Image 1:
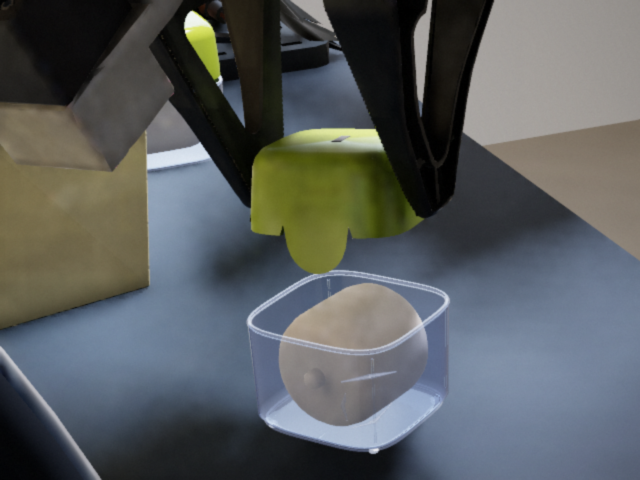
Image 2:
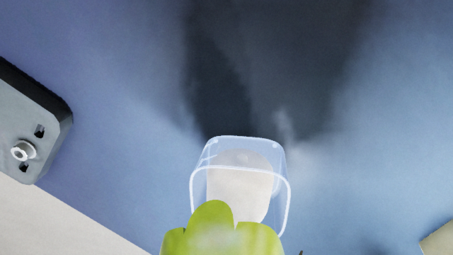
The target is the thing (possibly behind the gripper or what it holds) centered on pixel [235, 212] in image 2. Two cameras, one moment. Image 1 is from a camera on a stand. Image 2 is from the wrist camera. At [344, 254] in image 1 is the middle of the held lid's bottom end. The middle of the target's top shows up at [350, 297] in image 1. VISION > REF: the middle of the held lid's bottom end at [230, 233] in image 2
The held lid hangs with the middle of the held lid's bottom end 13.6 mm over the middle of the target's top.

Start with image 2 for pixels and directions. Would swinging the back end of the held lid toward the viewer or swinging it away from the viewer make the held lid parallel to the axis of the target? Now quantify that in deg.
Toward, 8°

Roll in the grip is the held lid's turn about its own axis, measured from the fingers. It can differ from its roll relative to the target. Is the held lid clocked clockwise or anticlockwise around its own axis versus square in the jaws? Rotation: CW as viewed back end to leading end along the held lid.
Anticlockwise

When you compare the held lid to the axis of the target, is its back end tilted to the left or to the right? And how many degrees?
Right, 5°

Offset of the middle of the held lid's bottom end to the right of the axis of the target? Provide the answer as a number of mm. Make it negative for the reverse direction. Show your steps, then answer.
Leading end at [230, 233], target at [235, 212]
Gap along the axis ≈ 13.6 mm
Pushed straight on, it lands at [234, 208]
Its miss has a component of 1.7 px to the left
Scale that way ≈ 2.19 px/mm
Offset = 1.7 / 2.19 = 0.8 mm
So: -0.8

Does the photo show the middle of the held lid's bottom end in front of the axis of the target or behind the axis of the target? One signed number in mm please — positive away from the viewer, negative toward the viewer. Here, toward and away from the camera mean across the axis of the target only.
-2.4
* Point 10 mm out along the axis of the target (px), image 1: [348, 263]
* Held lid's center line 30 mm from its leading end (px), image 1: [341, 141]
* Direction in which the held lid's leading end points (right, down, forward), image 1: [0.03, 0.98, 0.21]
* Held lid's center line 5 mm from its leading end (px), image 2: [229, 245]
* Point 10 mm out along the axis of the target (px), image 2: [232, 230]
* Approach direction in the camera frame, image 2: [0.15, -0.48, 0.86]
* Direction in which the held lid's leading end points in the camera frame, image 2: [0.08, -0.61, 0.79]
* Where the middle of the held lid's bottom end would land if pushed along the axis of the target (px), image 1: [347, 301]

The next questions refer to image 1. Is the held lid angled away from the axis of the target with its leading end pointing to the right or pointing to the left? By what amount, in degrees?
Left, 1°

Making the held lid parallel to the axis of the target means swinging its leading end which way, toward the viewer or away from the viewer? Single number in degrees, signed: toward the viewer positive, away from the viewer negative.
-9

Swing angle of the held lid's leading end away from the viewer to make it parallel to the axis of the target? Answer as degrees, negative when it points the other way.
9
